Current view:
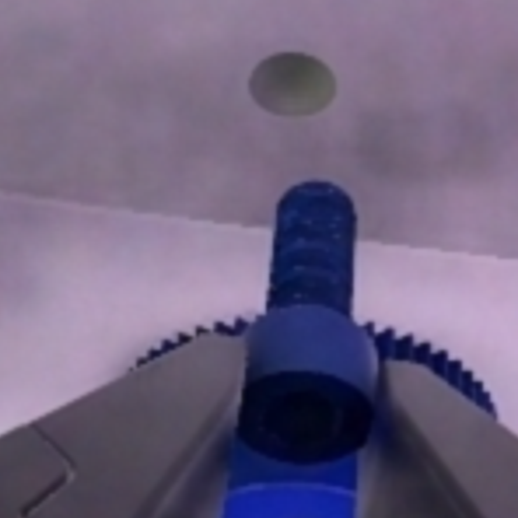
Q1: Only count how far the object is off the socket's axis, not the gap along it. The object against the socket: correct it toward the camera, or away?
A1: toward the camera

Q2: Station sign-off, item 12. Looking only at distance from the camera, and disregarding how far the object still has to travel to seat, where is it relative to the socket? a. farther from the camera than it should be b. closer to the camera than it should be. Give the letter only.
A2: a

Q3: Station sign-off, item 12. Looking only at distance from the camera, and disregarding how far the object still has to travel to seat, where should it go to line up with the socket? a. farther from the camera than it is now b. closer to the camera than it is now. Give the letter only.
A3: b

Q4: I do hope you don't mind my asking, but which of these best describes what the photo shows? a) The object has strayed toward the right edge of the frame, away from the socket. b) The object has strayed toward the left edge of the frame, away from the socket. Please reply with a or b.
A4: a

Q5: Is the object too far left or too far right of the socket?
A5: right

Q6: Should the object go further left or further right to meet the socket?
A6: left

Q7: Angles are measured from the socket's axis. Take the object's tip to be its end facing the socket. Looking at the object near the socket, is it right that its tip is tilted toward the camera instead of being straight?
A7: No

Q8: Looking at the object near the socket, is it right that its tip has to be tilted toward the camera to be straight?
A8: Yes

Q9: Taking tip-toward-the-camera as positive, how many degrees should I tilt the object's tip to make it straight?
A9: 7 degrees
